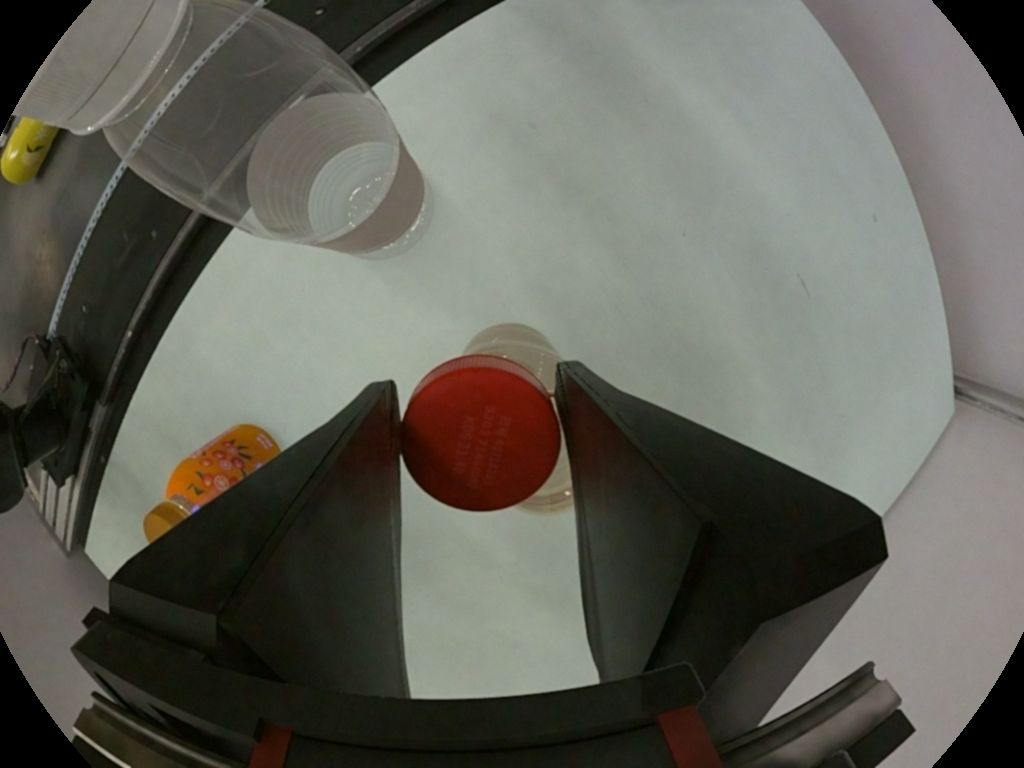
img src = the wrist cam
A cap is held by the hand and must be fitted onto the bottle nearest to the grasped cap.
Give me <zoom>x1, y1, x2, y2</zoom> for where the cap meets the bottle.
<zoom>310, 220, 710, 620</zoom>
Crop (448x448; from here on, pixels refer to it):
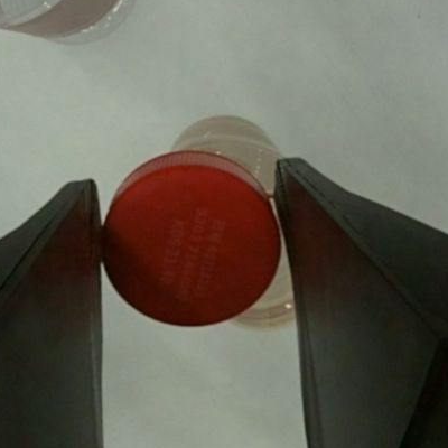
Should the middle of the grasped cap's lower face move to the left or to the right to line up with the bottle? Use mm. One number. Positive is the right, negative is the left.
16.8
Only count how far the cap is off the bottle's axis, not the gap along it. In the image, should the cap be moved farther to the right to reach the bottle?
Yes
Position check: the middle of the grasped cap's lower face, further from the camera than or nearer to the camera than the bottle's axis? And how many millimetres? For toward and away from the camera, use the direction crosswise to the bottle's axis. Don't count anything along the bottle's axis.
20.0 mm nearer
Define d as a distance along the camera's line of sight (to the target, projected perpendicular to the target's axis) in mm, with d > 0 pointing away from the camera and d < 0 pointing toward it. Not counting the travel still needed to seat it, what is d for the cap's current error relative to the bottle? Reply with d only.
-20.0
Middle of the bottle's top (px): (269, 279)
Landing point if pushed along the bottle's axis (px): (190, 223)
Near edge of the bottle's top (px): (258, 220)
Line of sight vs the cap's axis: 25 deg
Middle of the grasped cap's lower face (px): (190, 232)
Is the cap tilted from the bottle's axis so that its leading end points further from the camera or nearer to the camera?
Nearer
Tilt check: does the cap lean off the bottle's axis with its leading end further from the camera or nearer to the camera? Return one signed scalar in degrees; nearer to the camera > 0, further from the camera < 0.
3
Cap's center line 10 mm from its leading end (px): (190, 252)
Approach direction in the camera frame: [-0.07, -0.26, 0.96]
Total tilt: 3 deg
